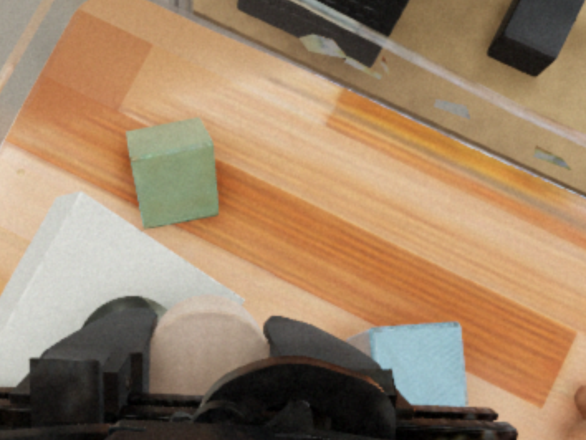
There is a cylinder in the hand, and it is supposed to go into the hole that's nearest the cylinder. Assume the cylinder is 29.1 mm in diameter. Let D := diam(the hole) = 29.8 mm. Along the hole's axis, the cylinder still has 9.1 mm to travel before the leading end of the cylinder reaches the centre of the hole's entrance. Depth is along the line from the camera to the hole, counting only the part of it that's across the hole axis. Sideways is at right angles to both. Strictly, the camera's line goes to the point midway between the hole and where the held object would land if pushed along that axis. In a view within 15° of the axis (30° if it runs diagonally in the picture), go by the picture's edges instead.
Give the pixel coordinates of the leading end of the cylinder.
(207,350)
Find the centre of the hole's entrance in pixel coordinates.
(130,352)
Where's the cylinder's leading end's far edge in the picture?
(252,381)
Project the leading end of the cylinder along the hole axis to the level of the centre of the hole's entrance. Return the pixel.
(192,343)
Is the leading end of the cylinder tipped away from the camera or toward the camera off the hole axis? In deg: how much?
away, 22°
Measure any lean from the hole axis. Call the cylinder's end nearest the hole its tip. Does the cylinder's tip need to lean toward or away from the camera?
It needs to lean toward the camera.
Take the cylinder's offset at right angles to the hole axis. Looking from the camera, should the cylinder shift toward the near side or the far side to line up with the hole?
Near side
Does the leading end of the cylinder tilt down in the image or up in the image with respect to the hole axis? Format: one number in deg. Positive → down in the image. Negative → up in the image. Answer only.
-12
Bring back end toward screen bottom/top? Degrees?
Toward screen top, 12°
